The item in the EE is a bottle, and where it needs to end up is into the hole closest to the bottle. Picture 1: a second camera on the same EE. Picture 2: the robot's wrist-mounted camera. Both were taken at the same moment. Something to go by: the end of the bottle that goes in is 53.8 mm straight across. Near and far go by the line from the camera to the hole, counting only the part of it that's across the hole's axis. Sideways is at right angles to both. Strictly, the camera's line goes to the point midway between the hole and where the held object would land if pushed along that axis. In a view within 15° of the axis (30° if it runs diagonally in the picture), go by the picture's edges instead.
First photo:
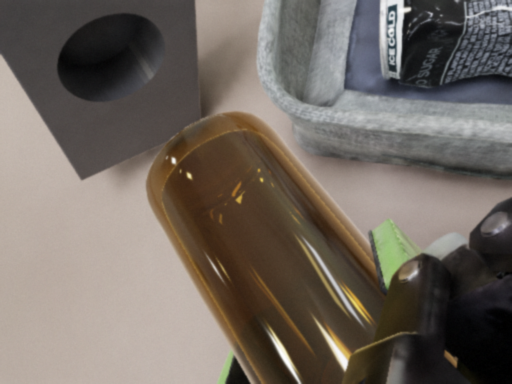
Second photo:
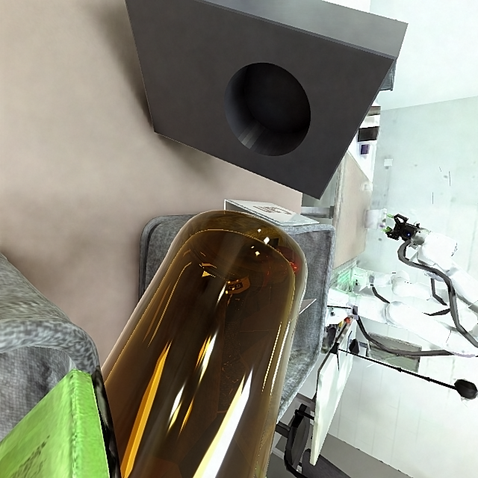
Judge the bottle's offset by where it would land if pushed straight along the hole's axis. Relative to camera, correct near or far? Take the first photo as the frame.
Far
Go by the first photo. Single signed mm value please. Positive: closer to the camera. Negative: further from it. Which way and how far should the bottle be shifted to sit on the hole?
-26
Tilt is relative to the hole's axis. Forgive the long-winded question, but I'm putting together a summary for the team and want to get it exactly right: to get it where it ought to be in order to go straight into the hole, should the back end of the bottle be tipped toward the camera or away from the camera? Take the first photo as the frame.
Away
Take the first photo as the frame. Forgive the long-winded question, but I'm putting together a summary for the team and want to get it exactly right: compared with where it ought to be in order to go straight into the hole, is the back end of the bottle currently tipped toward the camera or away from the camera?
Toward
